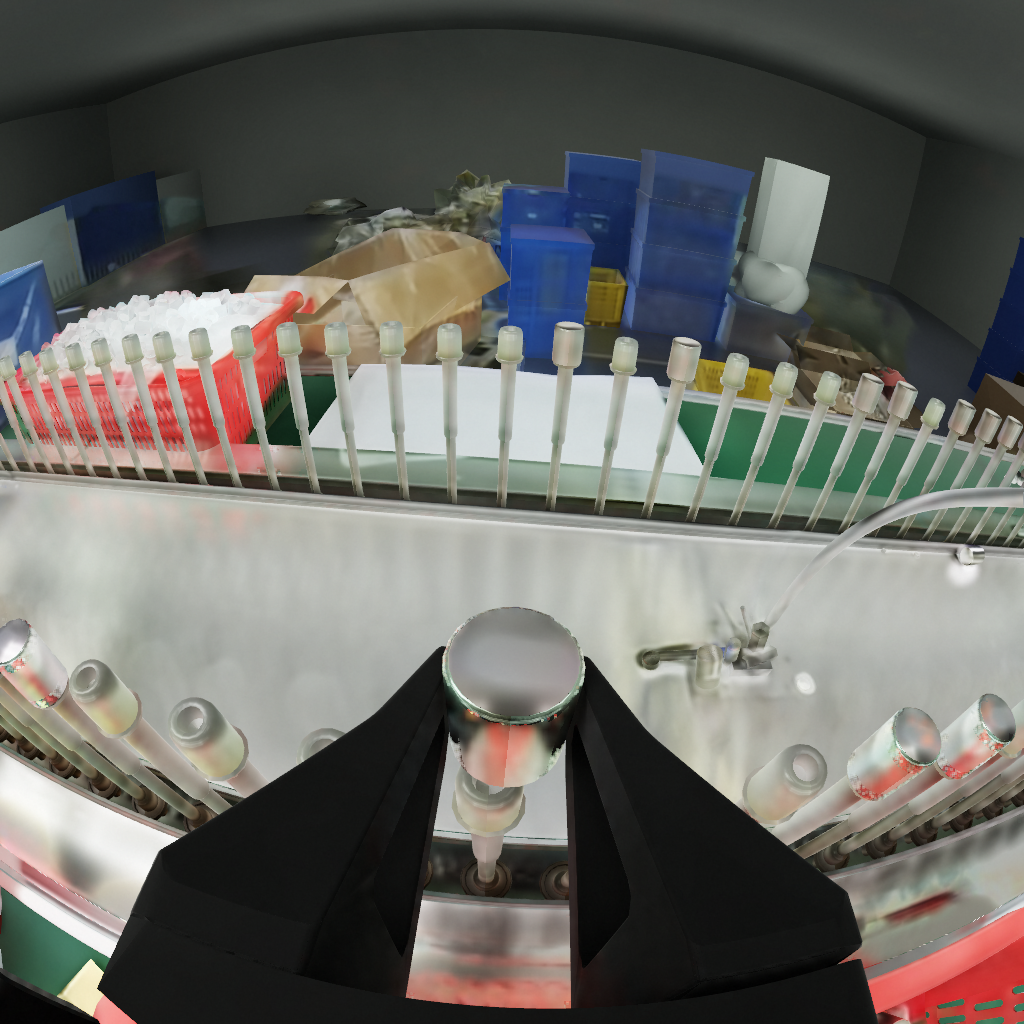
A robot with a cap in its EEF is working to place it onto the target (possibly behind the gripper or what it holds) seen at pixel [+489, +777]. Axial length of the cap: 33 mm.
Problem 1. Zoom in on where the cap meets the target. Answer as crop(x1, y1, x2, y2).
crop(420, 660, 650, 890)
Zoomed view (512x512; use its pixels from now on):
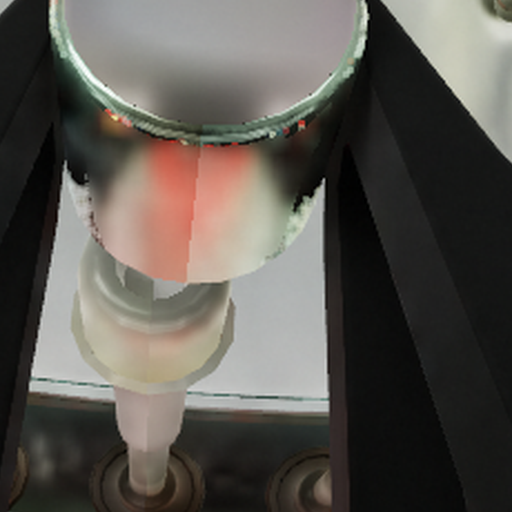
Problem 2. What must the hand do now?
Move the cap 3.5 mm to the left. Then guide it straight on.
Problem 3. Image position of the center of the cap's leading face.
[193, 168]
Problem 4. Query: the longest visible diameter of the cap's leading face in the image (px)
252 px
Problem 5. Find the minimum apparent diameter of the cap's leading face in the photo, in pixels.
220 px
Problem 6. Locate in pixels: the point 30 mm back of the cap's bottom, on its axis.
[208, 11]
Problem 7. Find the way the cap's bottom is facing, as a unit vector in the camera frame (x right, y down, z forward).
[-0.05, 0.76, 0.64]
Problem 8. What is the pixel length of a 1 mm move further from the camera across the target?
7.0
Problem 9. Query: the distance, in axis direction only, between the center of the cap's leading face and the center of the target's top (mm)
36.5 mm
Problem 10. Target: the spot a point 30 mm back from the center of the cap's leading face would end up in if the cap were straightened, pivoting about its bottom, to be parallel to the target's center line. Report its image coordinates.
[210, 21]
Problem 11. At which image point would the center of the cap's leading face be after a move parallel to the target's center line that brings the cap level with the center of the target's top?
[181, 276]
